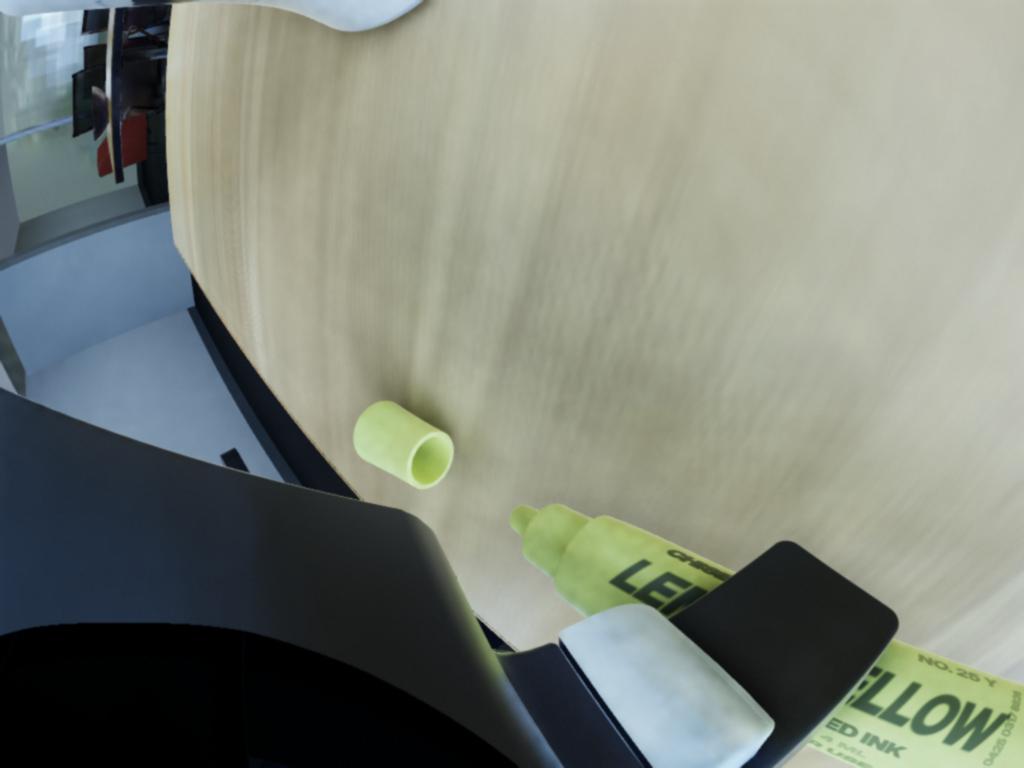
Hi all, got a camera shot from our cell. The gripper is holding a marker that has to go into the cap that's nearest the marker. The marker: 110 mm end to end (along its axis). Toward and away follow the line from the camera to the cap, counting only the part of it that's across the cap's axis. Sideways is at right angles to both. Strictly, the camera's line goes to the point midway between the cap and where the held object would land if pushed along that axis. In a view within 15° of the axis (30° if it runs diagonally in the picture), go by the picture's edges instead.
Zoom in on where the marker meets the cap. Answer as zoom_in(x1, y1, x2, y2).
zoom_in(300, 270, 700, 670)
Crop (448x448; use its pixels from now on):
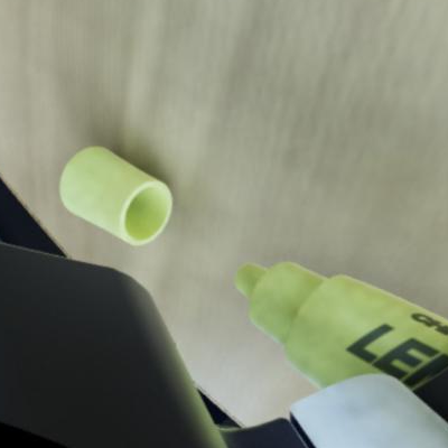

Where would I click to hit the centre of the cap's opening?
(147, 213)

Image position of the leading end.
(237, 271)

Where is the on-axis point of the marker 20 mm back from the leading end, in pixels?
(325, 324)

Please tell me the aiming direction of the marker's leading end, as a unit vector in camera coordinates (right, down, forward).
[-0.66, -0.23, 0.71]

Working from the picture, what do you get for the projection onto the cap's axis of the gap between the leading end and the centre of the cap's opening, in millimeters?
32.3

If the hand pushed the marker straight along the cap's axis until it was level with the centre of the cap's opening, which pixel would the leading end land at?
(120, 206)

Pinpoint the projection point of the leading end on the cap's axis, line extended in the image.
(261, 274)

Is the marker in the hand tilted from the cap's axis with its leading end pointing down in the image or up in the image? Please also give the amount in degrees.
4 degrees up

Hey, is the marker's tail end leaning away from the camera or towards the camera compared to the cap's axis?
towards

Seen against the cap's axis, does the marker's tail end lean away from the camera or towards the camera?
towards

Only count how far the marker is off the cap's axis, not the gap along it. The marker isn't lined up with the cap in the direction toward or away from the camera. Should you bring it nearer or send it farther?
Farther

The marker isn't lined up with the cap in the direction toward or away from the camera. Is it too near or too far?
Too near
